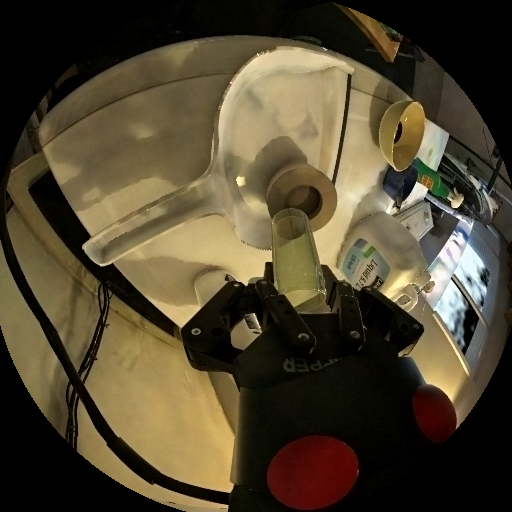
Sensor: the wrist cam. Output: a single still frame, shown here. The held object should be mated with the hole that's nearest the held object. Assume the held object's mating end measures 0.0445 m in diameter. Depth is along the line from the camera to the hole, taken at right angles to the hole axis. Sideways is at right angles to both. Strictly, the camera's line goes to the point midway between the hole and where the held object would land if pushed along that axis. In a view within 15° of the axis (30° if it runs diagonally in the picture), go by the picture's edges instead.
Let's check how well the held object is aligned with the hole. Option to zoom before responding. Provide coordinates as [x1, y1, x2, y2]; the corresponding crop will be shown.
[200, 140, 380, 320]
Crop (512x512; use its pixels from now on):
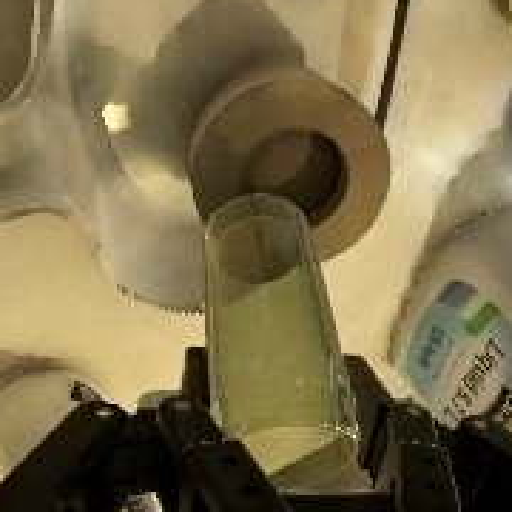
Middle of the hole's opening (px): (294, 181)
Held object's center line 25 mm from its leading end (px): (262, 278)
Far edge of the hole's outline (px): (311, 227)
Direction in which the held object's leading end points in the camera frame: [0.04, -0.74, 0.67]
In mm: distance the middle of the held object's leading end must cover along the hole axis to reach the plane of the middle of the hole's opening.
Can't tell exactly at this size: probably 0 to 16 mm. A closer look would settle it.
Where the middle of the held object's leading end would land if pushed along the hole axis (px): (255, 231)
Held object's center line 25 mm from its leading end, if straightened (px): (265, 268)
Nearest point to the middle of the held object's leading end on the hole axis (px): (297, 185)
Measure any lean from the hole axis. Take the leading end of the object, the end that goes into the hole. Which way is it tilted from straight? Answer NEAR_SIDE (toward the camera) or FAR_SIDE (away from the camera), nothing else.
NEAR_SIDE
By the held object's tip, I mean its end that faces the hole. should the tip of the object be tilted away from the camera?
yes
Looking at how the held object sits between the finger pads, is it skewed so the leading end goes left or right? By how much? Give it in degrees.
1° left
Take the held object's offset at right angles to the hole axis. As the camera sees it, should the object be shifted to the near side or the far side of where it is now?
the near side
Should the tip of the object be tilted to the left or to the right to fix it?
The tip should be tilted to the left.
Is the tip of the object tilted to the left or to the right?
The tip is tilted to the right.
